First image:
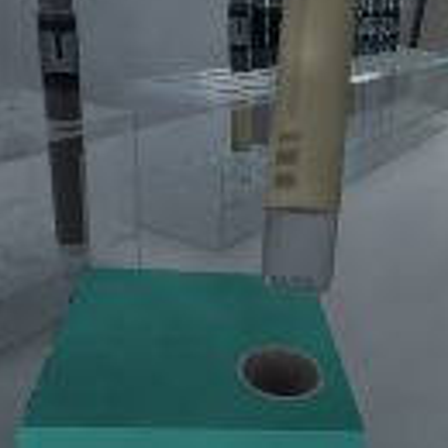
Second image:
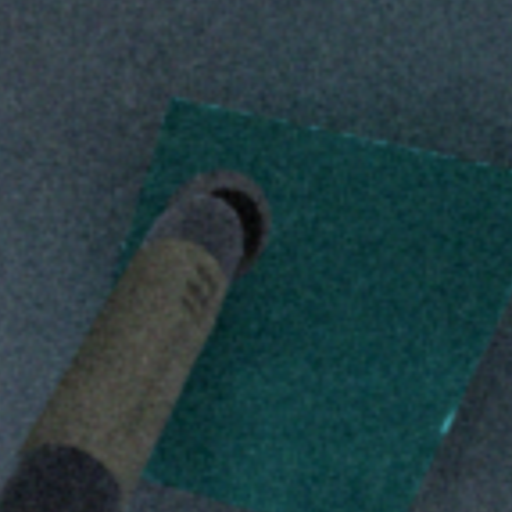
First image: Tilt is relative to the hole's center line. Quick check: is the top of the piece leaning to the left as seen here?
Yes.
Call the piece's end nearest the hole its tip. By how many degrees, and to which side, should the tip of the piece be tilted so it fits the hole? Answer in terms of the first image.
3.0° to the left
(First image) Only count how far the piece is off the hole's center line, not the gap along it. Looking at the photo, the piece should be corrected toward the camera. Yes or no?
Yes
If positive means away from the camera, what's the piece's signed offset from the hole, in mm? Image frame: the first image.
+1 mm
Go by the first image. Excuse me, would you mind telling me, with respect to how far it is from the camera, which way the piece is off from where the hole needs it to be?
Too far from the camera
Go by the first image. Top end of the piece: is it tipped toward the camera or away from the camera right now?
away
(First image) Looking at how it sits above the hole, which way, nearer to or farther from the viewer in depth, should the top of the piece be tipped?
Toward the viewer
